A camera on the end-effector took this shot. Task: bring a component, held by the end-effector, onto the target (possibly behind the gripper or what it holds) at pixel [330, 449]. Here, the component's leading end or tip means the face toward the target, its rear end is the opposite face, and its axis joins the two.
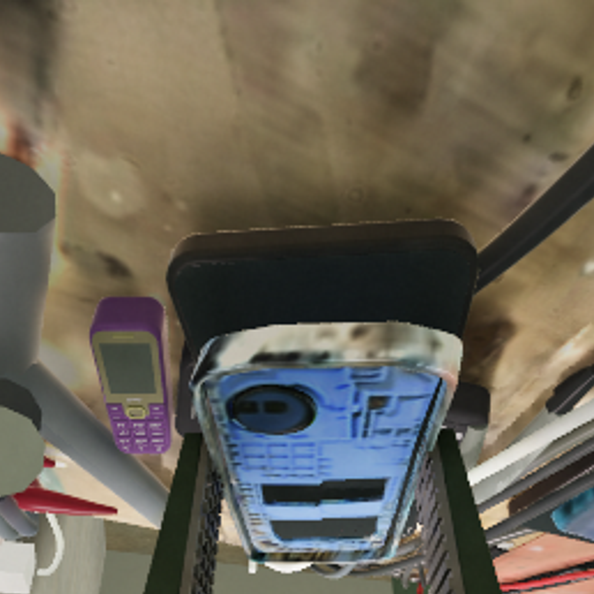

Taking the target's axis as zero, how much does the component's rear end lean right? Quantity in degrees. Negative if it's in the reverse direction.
0

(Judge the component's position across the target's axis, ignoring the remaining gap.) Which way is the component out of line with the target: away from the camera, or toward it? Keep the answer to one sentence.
It is out of line toward the camera.

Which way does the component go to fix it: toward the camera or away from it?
Away from the camera, 18.1 mm.

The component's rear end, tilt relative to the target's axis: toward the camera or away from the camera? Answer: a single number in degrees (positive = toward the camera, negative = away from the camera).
-4

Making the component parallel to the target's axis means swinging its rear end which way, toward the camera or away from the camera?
Toward

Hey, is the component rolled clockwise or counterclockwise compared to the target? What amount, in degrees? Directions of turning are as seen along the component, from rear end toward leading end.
Clockwise, 2°

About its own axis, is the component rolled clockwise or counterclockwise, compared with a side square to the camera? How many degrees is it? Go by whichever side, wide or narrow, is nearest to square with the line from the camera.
Clockwise, 1°
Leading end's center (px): (326, 469)
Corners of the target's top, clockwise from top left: (153, 258), (489, 239), (414, 540), (258, 544)
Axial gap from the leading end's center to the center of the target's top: 19.7 mm
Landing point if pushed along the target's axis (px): (325, 419)
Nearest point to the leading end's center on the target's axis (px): (331, 497)
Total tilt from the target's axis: 4°
